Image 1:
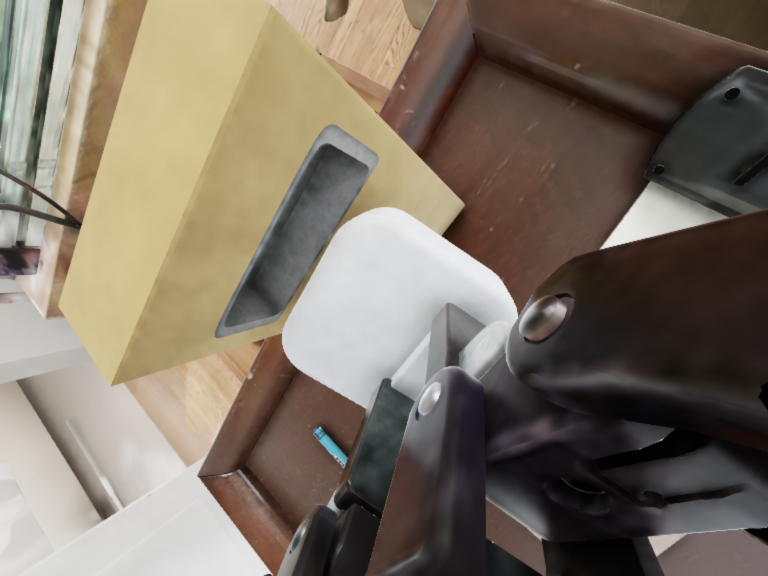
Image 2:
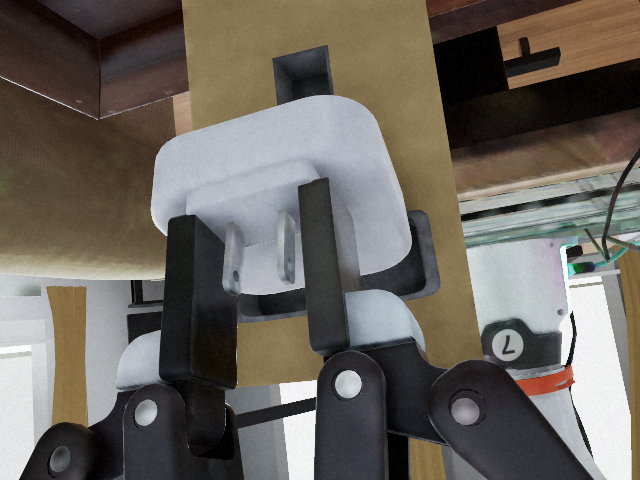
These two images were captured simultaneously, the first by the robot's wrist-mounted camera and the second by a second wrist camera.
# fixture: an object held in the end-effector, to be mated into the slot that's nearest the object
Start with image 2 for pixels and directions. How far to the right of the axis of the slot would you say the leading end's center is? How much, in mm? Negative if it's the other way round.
+1.5

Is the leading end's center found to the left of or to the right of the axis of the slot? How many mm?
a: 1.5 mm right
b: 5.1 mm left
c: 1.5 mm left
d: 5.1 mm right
a

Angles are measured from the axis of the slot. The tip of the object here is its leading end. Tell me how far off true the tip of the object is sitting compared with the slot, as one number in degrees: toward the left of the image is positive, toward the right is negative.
-5°

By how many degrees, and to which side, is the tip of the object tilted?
5° to the right

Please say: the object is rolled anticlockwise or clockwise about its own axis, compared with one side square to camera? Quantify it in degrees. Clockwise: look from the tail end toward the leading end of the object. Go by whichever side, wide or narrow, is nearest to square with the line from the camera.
Clockwise, 30°

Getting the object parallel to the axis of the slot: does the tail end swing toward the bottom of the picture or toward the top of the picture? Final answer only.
Down

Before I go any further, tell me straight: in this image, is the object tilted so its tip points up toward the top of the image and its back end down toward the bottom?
No

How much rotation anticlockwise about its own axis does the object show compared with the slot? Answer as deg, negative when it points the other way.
+2

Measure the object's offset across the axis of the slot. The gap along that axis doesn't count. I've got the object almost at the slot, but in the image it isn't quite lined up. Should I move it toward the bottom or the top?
bottom

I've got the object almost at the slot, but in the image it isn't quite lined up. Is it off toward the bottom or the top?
top
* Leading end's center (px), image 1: (318, 272)
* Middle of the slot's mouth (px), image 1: (294, 248)
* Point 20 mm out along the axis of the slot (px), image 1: (337, 289)
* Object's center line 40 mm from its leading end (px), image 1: (422, 341)
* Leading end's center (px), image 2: (322, 255)
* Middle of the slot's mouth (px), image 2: (325, 268)
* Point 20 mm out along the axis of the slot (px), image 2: (309, 264)
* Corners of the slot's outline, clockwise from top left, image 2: (233, 245), (415, 215), (427, 295), (240, 318)
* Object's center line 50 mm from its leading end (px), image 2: (257, 171)
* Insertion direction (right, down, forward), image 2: [0.25, 0.12, 0.96]
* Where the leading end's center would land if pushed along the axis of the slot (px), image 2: (329, 258)
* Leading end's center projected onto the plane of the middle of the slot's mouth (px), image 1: (298, 253)

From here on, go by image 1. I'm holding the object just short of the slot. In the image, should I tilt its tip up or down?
Up
